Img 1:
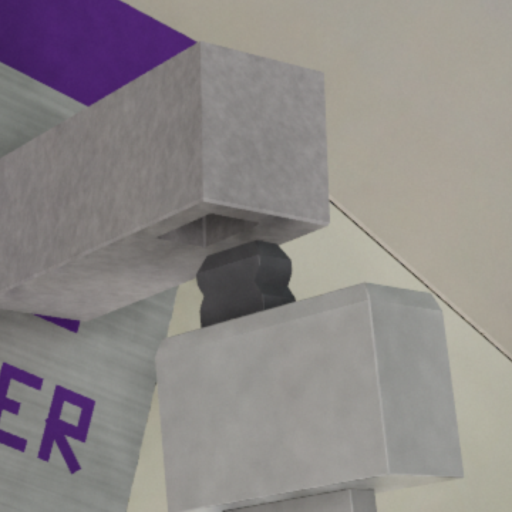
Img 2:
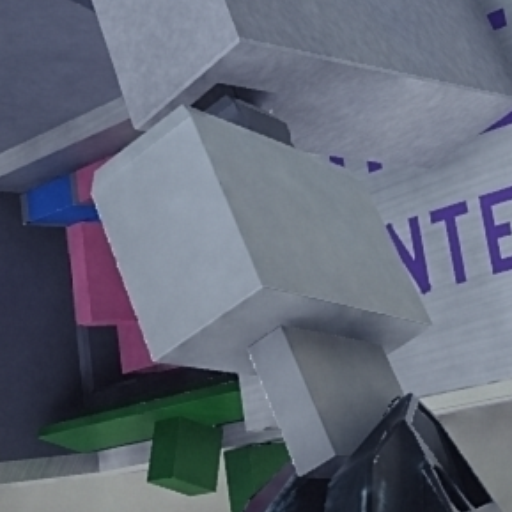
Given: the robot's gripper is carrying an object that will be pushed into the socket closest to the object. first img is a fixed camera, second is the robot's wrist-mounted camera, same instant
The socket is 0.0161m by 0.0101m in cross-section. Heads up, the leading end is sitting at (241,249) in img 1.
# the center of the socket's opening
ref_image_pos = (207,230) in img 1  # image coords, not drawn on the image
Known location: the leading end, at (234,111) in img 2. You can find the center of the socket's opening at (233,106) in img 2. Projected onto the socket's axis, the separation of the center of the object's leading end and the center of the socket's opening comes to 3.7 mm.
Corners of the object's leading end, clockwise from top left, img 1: (199,255), (256,237), (283,242), (227,260)
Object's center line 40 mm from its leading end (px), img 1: (266,498)
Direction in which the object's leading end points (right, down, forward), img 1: [-0.08, -0.96, 0.27]
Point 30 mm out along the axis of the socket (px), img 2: (296,277)
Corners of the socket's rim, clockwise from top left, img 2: (175,117), (217,82), (289,95), (248,128)
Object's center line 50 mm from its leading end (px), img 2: (366,408)
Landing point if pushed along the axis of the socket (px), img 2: (227,91)
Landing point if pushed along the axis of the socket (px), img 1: (241,227)

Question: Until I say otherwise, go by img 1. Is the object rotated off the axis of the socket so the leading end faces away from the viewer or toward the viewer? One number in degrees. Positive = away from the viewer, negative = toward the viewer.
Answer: -2

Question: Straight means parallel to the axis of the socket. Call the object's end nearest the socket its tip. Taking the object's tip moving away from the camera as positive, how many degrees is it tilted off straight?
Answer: -2°

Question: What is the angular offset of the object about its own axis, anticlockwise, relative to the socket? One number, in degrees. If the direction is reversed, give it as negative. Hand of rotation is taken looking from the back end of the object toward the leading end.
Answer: -11

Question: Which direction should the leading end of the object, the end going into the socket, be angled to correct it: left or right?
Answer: right

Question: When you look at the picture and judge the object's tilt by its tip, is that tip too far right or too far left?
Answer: The tip is too far left.

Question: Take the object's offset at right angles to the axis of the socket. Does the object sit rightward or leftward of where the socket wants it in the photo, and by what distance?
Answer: Rightward, 5.4 mm

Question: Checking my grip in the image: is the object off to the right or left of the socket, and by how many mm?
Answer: Right, 5.4 mm

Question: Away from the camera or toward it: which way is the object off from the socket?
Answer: toward

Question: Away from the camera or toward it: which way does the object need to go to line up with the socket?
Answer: away
